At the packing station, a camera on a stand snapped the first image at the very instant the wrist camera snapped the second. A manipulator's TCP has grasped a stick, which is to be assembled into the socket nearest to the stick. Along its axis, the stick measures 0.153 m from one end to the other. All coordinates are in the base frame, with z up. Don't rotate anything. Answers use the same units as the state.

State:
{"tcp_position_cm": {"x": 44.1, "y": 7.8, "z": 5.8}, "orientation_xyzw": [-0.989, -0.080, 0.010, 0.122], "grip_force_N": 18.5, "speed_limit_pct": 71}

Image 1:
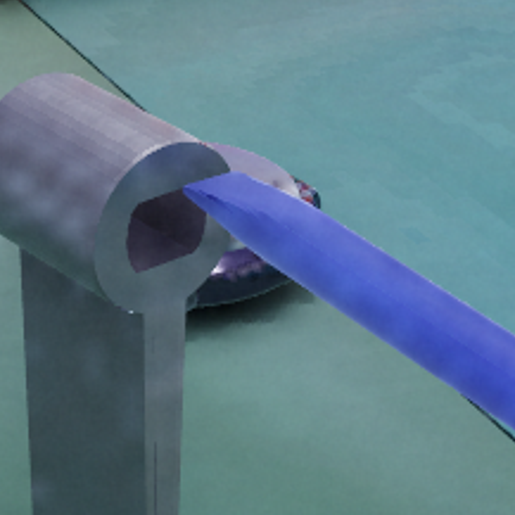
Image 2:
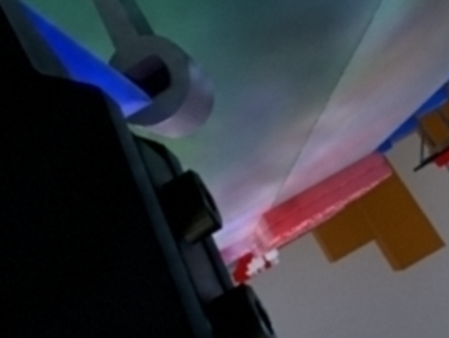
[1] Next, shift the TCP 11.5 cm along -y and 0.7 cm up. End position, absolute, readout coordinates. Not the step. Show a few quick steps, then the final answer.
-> Now at {"x": 44.1, "y": 7.8, "z": 5.8}
Move by {"x": 0.0, "y": -11.5, "z": 0.7}
x: 44.1 + 0.0 = 44.1
y: 7.8 - 11.5 = -3.7
z: 5.8 + 0.7 = 6.5
Answer: {"x": 44.1, "y": -3.7, "z": 6.5}
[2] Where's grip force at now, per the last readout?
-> 18.5 N
